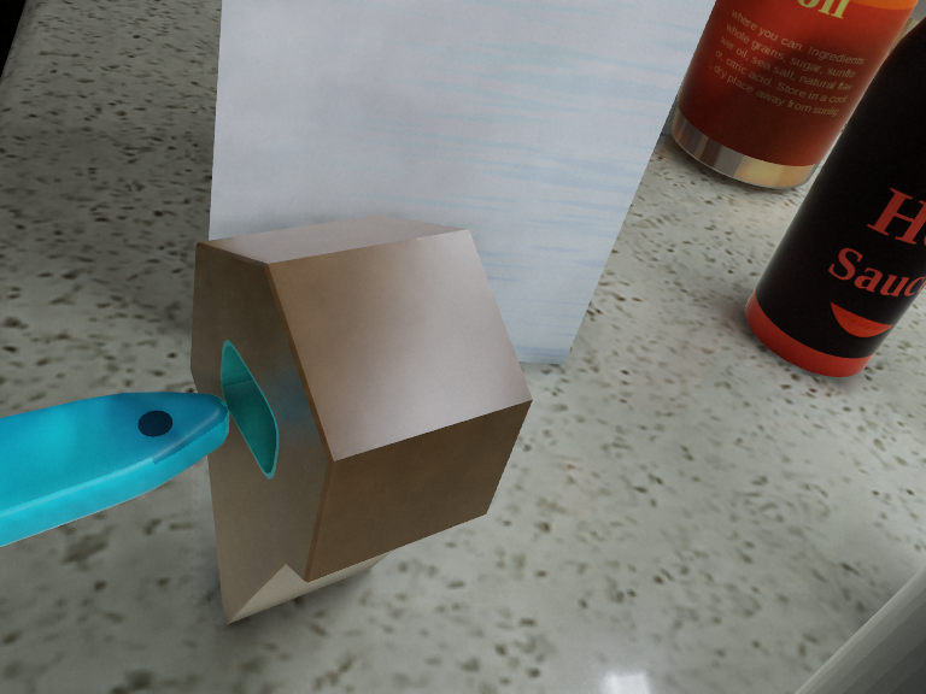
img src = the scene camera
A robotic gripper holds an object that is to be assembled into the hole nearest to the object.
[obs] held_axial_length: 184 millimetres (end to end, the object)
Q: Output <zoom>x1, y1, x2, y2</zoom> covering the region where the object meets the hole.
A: <zoom>0, 210, 410, 620</zoom>
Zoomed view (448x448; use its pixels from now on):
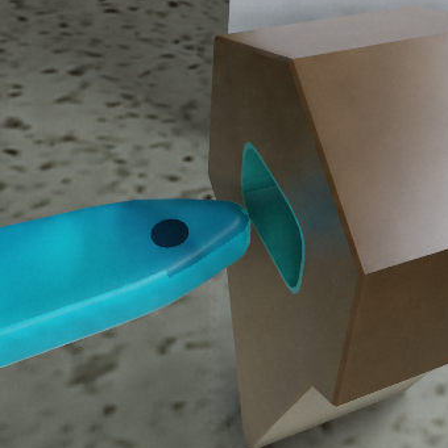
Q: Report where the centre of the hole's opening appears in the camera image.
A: [271, 216]
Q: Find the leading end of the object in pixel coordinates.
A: [248, 224]
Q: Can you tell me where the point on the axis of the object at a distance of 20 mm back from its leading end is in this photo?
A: [106, 264]
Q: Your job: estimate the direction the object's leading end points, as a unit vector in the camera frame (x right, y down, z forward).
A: [0.83, -0.23, 0.50]
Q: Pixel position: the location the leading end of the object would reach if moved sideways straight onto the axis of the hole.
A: [252, 221]
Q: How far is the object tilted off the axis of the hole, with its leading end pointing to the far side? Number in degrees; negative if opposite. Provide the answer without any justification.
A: -2
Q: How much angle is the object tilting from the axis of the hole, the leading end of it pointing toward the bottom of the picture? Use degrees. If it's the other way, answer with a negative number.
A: -1
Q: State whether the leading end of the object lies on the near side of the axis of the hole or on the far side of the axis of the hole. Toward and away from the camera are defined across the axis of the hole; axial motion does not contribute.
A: Far side
